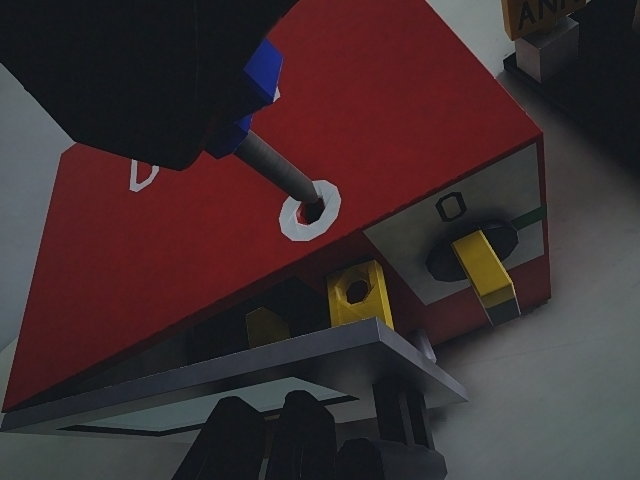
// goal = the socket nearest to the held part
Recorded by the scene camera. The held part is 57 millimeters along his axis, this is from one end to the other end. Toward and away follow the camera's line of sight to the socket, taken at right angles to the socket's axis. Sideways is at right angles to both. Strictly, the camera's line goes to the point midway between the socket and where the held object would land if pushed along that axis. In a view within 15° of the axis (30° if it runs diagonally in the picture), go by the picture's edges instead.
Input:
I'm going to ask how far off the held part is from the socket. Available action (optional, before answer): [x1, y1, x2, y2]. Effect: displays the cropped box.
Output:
[190, 80, 430, 320]
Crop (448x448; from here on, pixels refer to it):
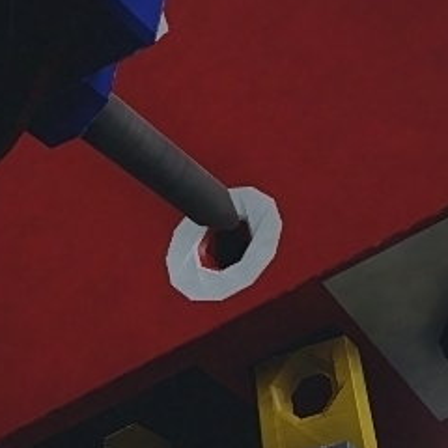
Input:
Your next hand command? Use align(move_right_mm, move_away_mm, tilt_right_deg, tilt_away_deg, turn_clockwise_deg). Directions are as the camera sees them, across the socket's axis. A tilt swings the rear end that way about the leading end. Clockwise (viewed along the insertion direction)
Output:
align(-3.1, 11.6, 7, -6, 0)
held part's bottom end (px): (234, 223)
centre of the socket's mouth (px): (222, 242)
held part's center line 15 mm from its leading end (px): (156, 162)
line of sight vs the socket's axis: 44°
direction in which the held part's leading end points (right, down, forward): [0.60, 0.41, 0.68]
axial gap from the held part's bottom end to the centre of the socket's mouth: 12.9 mm
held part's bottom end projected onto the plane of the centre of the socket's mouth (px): (277, 269)
